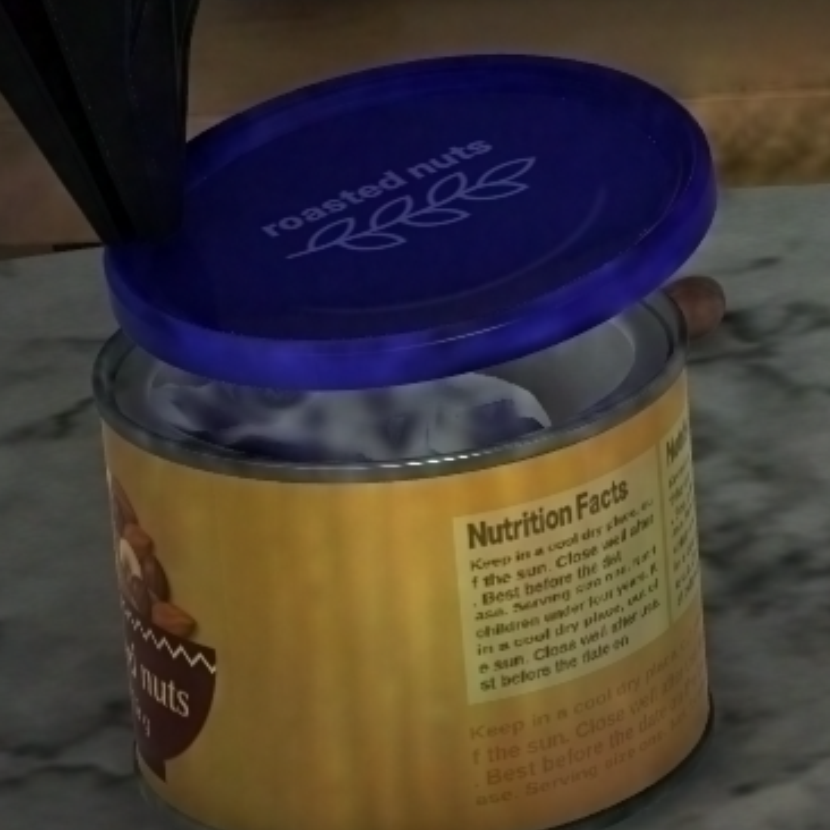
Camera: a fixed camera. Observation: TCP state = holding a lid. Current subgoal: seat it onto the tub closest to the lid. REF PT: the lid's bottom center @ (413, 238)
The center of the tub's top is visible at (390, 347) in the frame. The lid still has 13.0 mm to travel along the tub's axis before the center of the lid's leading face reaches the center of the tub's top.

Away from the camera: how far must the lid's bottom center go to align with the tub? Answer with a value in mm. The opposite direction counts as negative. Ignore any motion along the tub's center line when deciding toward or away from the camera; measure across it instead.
-8
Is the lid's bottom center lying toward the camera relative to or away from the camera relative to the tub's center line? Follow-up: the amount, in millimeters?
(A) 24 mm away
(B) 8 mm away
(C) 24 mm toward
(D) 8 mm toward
B
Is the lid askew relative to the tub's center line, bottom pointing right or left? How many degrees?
Right, 6°
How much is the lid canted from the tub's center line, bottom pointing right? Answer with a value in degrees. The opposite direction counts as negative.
6
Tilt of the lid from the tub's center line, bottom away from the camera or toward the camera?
Away
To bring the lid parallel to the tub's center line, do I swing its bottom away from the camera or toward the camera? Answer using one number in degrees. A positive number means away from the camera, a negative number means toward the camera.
-7
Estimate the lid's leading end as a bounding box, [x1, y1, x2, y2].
[110, 94, 718, 394]
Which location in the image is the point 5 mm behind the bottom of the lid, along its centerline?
(407, 208)
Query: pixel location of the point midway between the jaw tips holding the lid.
(144, 240)
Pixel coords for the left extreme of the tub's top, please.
(89, 373)
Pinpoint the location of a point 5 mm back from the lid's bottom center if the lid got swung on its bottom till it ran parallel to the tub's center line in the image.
(410, 205)
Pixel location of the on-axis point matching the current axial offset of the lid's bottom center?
(382, 261)
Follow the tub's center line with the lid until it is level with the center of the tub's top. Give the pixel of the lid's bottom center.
(420, 323)
